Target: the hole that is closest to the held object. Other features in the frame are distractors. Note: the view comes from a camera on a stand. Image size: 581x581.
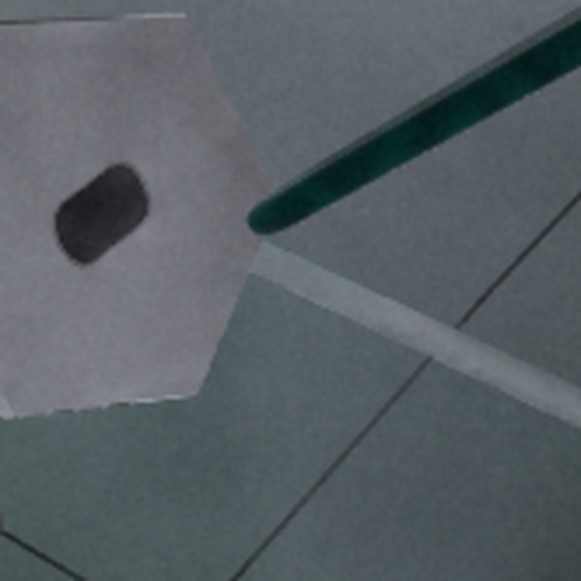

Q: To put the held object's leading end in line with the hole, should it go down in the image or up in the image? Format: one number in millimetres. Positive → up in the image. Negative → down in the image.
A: 0

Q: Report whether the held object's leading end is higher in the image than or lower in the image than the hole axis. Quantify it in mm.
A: 0 mm

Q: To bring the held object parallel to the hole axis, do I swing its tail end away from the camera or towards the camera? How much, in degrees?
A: 0 degrees

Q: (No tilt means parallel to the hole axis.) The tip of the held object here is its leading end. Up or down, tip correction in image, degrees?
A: Up 24°

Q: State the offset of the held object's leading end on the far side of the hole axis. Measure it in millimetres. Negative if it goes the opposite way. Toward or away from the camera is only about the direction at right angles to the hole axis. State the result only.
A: 0

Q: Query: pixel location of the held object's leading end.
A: [258, 221]

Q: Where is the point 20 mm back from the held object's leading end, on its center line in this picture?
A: [515, 72]

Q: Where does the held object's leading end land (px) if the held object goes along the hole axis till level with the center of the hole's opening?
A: [104, 213]
